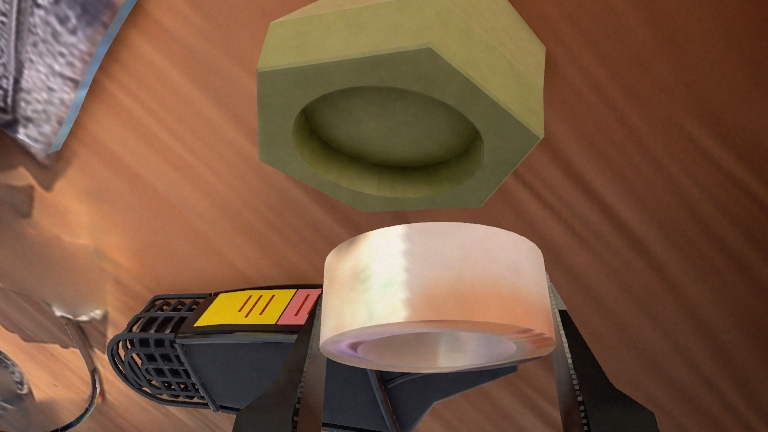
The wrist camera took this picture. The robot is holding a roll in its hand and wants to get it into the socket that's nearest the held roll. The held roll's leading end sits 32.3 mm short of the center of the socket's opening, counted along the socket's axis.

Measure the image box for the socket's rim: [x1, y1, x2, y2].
[291, 85, 484, 197]
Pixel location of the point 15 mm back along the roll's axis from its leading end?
(434,334)
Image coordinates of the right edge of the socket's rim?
(483,160)
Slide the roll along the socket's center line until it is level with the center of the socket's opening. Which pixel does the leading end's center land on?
(441,153)
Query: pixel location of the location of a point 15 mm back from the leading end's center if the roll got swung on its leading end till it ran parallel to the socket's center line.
(426,334)
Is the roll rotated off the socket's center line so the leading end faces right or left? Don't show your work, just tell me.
Left
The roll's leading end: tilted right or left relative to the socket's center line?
Left
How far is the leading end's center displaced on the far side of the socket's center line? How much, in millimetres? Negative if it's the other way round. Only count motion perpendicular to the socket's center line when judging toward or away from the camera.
-1.6
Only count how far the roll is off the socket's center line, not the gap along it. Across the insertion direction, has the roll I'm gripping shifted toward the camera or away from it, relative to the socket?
It has shifted toward the camera.
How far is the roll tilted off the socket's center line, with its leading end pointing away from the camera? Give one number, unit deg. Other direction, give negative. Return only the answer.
1
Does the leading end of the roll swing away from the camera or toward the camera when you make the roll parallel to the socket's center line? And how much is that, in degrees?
Toward, 1 degree
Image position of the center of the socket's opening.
(387,150)
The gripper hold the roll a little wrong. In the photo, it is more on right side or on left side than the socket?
Right side
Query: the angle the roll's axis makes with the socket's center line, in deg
7 degrees
